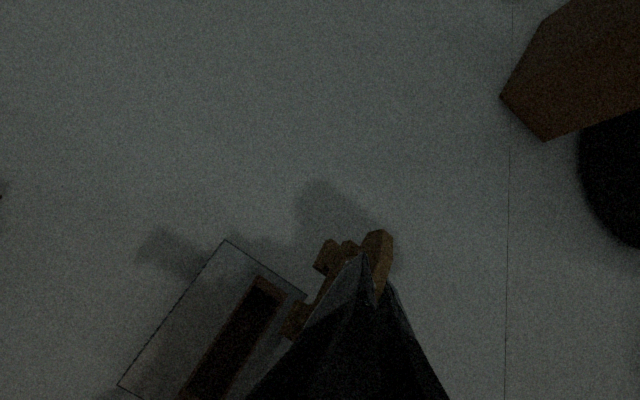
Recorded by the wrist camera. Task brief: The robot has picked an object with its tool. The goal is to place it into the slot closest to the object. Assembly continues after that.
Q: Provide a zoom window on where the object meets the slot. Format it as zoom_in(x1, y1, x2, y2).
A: zoom_in(80, 50, 420, 390)
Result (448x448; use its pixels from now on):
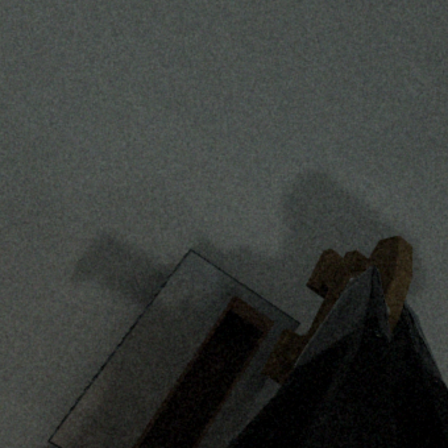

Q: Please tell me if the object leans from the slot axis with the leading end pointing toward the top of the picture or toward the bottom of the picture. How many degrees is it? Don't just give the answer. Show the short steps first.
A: Leading end at (307, 315)
30 mm back along its center line: (358, 314)
If it were straight, that would be at (342, 321)
The difference has a component of 6.7 px toward the top of the picture
At about 3.75 px/mm, that's 6.7 / 3.75 = 1.8 mm
Its tail end leans asin(1.8 / 30) = 3° that way, so its leading end points toward the bottom of the picture
=> Down, 3 degrees

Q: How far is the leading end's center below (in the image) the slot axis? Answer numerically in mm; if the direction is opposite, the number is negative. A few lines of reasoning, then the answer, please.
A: Leading end at (307, 315), slot at (205, 385)
Gap along the axis ≈ 18.2 mm
Pushed straight in, it lands at (291, 312)
Its miss has a component of 69.6 px toward the top of the picture
Scale that way ≈ 2.92 px/mm
Offset = 69.6 / 2.92 = 23.8 mm
=> -23.8

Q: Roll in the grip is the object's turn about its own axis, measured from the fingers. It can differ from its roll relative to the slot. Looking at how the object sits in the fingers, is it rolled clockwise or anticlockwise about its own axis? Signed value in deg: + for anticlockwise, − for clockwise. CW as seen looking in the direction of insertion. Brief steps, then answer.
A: Across its leading end, its midline runs from (274, 381) to (335, 258)
Square in the fingers, that would run from (275, 381) to (334, 257)
So it's rolled about 1° clockwise
=> -1
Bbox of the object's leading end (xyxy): [260, 249, 346, 389]
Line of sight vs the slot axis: 13 degrees
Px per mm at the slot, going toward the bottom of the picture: 3.1
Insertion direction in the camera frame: [-0.34, 0.19, 0.92]
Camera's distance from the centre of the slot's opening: 16.4 cm
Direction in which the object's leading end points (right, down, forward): [-0.50, 0.23, 0.83]
